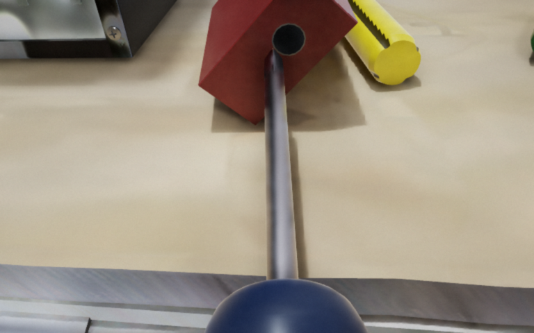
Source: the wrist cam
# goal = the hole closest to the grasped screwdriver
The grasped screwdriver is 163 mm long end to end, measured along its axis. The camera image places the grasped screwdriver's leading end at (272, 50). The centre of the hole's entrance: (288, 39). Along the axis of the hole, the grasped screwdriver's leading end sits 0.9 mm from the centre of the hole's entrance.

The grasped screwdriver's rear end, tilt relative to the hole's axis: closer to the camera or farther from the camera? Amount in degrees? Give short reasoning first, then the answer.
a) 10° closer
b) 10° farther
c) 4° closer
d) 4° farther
Leading end at (272, 50)
50 mm back along its center line: (278, 191)
If it were straight, that would be at (284, 176)
The difference has a component of 14.5 px farther from the camera
At about 4.43 px/mm, that's 14.5 / 4.43 = 3.3 mm
Its rear end leans asin(3.3 / 50) = 4° that way, so its leading end points closer to the camera
Answer: d
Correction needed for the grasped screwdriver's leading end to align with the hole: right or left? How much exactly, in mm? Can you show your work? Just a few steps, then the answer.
Leading end at (272, 50), hole at (288, 39)
Gap along the axis ≈ 0.9 mm
Pushed straight in, it lands at (272, 48)
Its miss has a component of 16.9 px left
Scale that way ≈ 3.97 px/mm
Offset = 16.9 / 3.97 = 4.3 mm
Answer: right, 4.3 mm
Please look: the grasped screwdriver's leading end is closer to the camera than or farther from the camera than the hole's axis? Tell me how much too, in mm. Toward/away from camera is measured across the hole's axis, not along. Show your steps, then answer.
Leading end at (272, 50), hole at (288, 39)
Gap along the axis ≈ 0.9 mm
Pushed straight in, it lands at (272, 48)
Its miss has a component of 6.3 px farther from the camera
Scale that way ≈ 3.73 px/mm
Offset = 6.3 / 3.73 = 1.7 mm
Answer: farther, 1.7 mm
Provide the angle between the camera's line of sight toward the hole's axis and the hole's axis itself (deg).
24°
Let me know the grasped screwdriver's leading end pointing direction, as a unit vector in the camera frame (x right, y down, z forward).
[-0.01, -0.68, 0.74]
